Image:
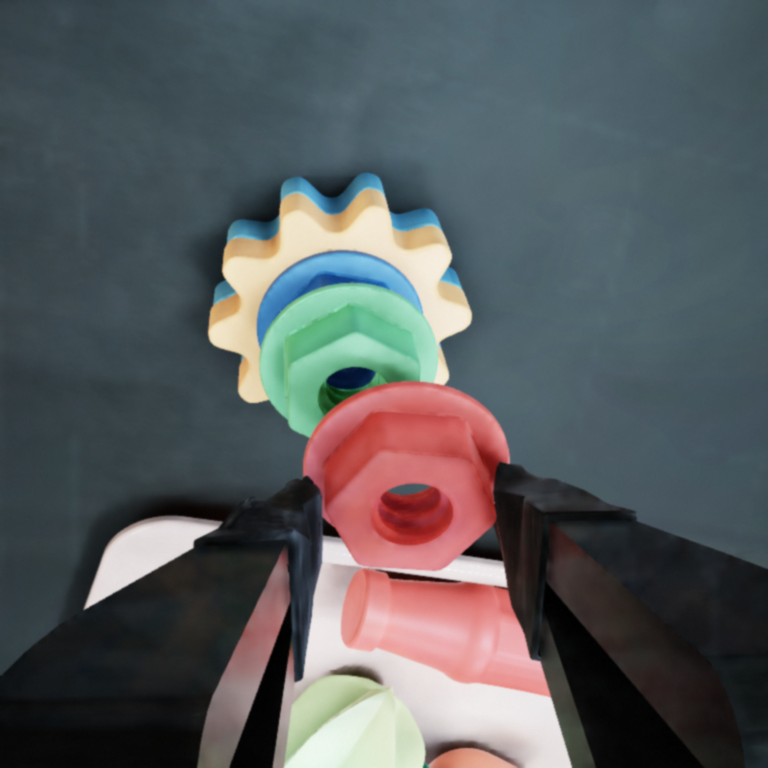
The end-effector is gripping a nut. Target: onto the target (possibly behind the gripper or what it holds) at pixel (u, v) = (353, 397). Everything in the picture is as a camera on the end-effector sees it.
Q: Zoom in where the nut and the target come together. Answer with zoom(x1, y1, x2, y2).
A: zoom(130, 260, 550, 680)
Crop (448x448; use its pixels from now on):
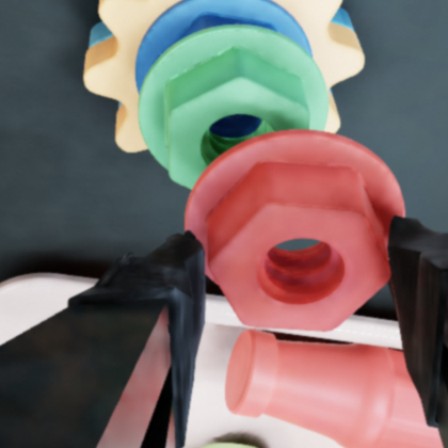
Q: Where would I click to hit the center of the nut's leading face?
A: (294,217)
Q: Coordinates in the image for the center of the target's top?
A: (238,146)
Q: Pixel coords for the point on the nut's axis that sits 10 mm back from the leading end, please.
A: (299,260)
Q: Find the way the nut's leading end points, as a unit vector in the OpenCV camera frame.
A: [-0.05, -0.56, 0.83]
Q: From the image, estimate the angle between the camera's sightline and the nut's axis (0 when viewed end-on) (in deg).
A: 40
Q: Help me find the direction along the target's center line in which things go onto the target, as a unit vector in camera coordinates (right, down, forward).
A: [-0.10, -0.55, 0.83]
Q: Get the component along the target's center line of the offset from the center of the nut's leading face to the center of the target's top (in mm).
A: 18
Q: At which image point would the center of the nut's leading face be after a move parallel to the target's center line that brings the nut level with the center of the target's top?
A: (281,153)
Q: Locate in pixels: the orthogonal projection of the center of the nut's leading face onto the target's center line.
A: (246,210)
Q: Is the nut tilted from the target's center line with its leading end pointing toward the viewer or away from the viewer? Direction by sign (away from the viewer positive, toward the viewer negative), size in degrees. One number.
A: 0
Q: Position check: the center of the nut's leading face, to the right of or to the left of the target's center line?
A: right
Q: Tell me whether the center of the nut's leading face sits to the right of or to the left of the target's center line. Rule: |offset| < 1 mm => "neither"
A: right
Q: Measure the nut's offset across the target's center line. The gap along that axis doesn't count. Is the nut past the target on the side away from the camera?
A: Yes
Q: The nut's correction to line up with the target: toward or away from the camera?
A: Toward
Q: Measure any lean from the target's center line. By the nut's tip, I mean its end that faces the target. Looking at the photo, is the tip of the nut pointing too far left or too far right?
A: It's pointing too far right.
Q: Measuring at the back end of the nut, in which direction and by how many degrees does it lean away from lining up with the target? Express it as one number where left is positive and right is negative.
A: +3°
